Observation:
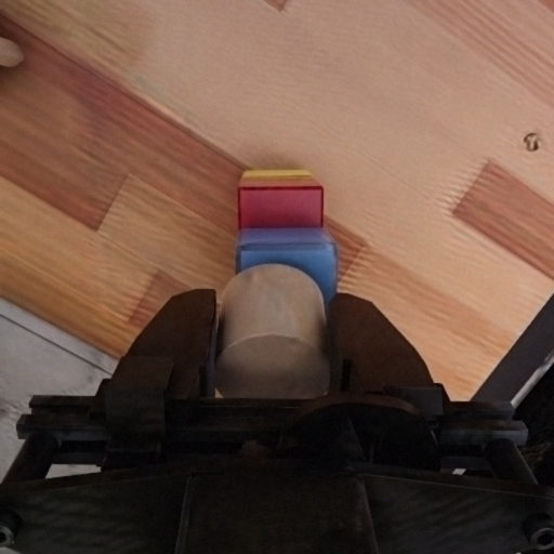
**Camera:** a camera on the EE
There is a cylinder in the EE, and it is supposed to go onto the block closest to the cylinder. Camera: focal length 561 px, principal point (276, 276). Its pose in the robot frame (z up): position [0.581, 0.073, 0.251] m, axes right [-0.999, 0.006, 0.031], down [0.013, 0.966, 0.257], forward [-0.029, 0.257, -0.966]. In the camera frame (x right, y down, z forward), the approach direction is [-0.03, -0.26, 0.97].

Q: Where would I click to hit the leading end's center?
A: (272, 304)
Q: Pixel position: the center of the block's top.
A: (286, 292)
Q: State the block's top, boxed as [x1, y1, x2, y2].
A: [234, 244, 338, 339]
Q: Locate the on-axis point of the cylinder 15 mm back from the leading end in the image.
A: (272, 340)
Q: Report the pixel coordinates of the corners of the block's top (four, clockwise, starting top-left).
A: (234, 245), (338, 244), (336, 338), (237, 339)
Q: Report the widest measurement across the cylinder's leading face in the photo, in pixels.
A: 102
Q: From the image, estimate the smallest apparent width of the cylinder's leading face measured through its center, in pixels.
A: 79
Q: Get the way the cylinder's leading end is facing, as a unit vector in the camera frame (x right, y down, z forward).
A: [-0.01, -0.59, 0.81]
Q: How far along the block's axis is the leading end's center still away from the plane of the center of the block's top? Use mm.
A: 6.1 mm
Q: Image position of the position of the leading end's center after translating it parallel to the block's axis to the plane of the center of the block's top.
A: (271, 298)
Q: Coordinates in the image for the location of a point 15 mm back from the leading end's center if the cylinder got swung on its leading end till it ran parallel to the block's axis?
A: (273, 321)
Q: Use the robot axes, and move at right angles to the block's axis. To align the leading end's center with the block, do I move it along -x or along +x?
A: -x
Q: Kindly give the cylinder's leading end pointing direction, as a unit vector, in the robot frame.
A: [-0.03, -0.36, -0.93]
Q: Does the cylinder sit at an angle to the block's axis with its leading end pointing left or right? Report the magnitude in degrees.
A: 4° right
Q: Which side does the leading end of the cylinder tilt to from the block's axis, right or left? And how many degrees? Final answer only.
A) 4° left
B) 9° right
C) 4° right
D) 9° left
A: C
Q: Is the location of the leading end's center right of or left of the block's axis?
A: left
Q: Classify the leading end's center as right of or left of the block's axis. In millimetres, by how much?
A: 4.7 mm left
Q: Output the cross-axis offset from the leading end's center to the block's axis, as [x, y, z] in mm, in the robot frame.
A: [-4.5, -1.6, 0.0]
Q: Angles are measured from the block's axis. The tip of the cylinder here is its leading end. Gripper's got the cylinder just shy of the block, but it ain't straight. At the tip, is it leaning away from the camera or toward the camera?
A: Toward
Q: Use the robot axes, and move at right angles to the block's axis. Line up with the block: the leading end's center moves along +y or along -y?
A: -y
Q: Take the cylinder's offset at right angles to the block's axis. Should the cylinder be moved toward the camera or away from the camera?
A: toward the camera
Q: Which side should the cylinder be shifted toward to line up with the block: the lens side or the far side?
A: the lens side
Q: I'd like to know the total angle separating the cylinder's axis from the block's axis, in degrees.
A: 21
